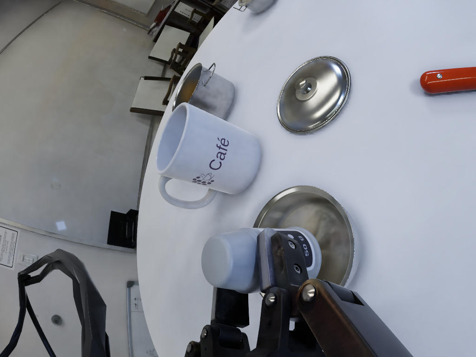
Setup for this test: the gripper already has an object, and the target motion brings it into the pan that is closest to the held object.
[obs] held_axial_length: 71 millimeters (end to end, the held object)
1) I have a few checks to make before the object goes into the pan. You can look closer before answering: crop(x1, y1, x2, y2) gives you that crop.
crop(150, 87, 420, 357)
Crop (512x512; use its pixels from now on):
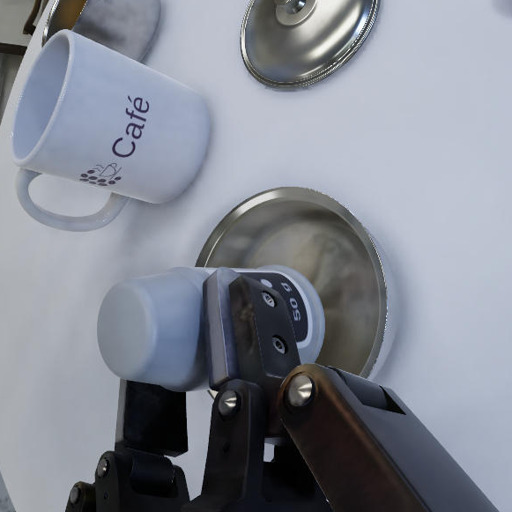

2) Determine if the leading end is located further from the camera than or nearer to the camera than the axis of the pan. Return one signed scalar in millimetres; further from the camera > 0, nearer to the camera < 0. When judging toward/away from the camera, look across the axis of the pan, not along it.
-4.7

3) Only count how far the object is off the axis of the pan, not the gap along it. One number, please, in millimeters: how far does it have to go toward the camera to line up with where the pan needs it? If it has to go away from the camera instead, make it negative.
-4.7 mm

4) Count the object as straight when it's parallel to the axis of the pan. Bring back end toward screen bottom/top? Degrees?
Toward screen top, 2°

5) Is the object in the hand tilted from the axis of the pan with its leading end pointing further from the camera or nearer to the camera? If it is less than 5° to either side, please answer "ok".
ok

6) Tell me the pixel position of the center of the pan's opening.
(270, 308)

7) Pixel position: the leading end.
(274, 325)

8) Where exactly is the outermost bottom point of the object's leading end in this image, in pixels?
(272, 383)

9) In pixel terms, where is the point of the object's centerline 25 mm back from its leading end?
(231, 327)

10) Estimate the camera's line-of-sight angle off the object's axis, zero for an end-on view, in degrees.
36

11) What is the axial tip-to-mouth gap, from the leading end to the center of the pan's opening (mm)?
2.8

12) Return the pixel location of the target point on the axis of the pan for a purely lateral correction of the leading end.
(266, 308)

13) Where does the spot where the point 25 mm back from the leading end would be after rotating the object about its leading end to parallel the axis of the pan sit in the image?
(231, 325)

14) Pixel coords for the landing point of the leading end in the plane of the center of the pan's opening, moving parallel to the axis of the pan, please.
(279, 325)

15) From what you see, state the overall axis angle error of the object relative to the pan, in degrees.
2
